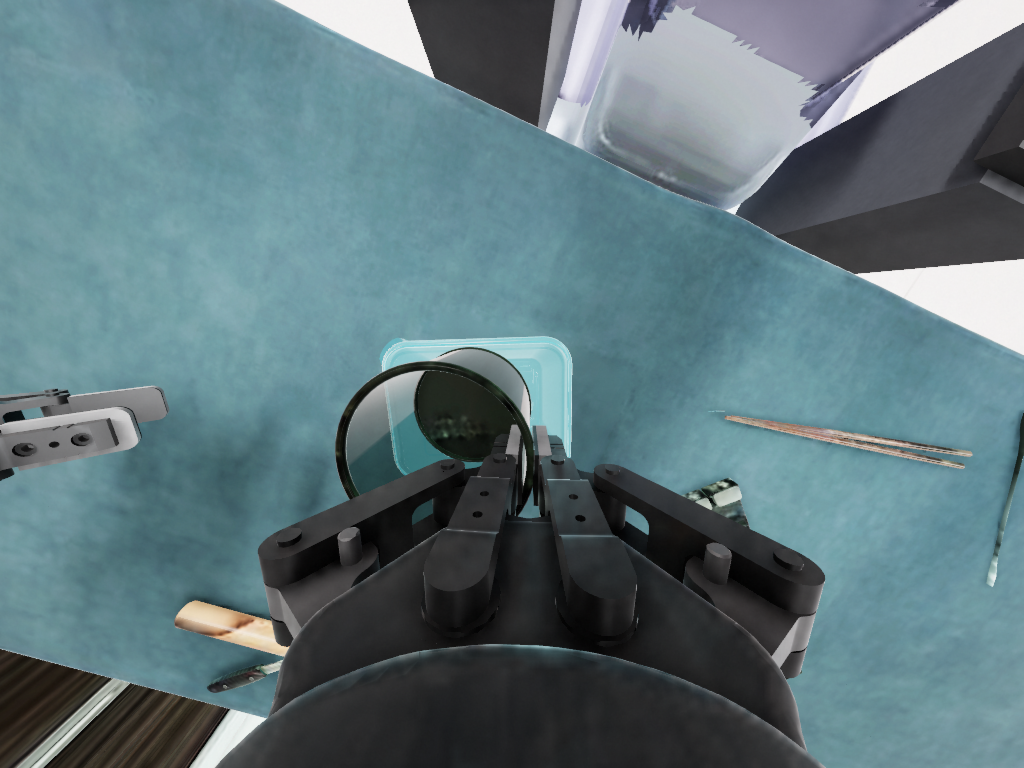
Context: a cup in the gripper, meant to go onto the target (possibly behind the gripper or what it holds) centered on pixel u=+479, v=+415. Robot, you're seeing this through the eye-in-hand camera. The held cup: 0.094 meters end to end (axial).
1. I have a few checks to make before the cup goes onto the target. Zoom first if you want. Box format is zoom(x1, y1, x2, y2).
zoom(390, 260, 620, 490)
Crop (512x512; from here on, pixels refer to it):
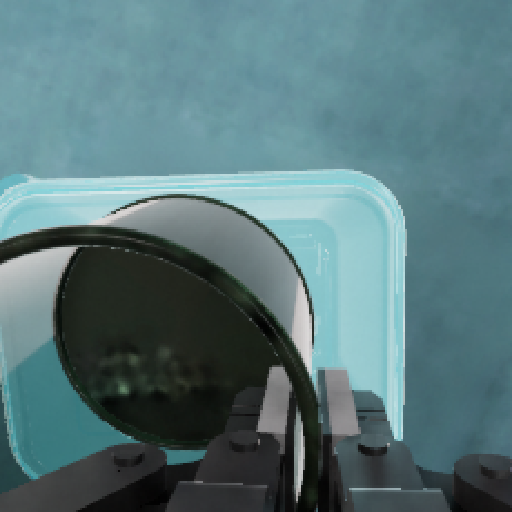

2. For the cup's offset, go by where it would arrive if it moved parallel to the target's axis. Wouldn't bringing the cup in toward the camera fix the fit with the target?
No

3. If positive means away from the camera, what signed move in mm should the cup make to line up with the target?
+9.8 mm

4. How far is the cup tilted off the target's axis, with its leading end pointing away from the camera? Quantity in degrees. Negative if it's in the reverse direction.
1.3

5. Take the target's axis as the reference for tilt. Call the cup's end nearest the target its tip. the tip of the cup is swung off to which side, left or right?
right

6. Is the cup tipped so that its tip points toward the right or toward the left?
Its tip points toward the right.

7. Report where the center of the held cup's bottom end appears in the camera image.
(183, 324)

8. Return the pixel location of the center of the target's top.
(199, 345)

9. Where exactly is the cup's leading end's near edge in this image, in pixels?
(226, 201)

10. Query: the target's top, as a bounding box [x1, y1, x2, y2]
[58, 248, 332, 436]

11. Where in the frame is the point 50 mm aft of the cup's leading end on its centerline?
(147, 377)

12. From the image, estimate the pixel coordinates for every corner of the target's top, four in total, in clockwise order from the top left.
(58, 257), (329, 248), (332, 429), (78, 436)

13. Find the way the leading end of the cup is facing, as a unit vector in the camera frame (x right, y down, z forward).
[0.06, -0.20, 0.98]

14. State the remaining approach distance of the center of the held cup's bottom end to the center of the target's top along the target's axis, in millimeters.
12.3 mm

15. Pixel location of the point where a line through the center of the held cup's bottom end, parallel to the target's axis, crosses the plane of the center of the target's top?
(188, 313)

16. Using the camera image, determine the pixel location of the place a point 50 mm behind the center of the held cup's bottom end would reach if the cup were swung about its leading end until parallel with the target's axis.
(158, 385)
